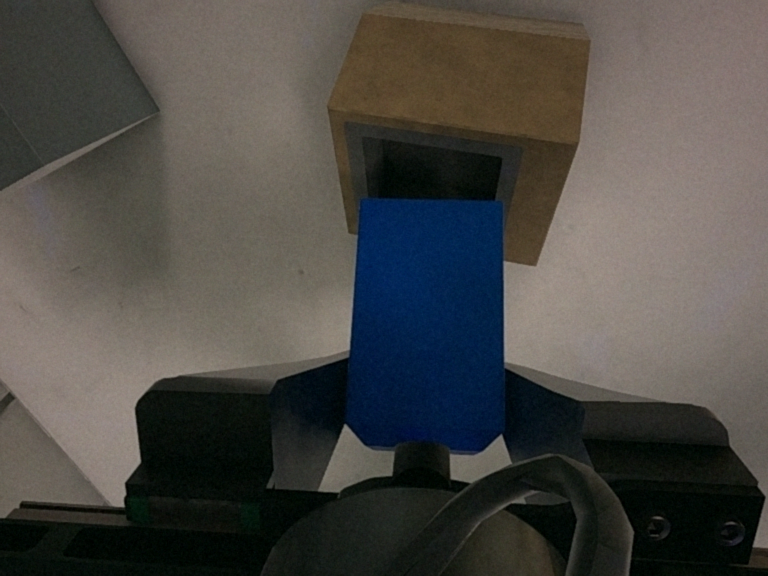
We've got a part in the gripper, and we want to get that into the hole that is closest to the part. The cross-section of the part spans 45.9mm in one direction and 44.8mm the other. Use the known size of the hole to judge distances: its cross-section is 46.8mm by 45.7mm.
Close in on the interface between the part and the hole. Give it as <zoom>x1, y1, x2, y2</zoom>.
<zoom>200, 100, 640, 540</zoom>
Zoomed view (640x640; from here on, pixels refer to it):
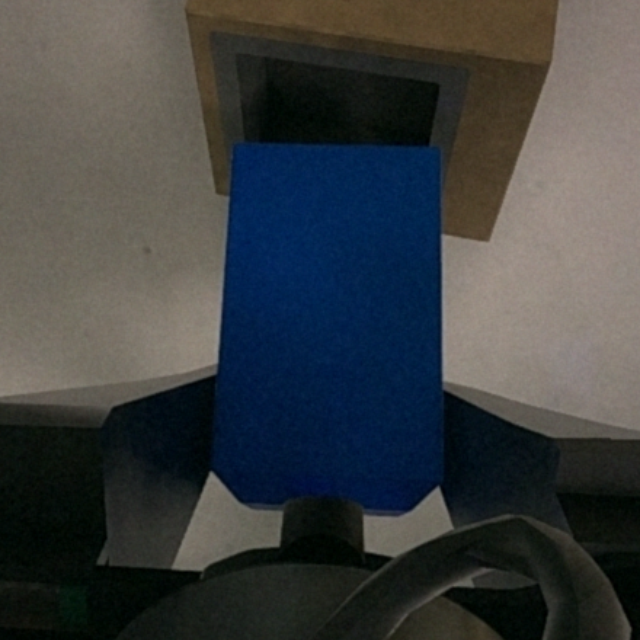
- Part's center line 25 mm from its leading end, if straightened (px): [313, 275]
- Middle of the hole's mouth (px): [333, 134]
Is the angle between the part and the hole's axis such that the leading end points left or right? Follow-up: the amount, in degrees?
11° left
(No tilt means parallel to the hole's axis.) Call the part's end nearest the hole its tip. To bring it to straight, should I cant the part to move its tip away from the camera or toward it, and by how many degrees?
Tip away from the camera, 10°
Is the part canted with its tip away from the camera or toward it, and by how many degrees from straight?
Tip toward the camera, 10°
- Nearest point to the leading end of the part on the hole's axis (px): [323, 173]
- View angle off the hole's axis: 53°
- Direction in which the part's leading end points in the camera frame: [0.05, -0.95, 0.30]
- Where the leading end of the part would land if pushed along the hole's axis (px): [344, 147]
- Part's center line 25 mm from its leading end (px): [331, 286]
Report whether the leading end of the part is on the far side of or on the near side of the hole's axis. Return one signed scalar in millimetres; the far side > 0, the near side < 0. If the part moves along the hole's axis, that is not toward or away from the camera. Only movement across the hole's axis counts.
4.2
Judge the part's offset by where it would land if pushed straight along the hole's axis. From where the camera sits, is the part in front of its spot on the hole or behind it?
behind
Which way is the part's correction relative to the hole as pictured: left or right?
Left
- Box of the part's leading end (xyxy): [232, 141, 441, 222]
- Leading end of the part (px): [334, 186]
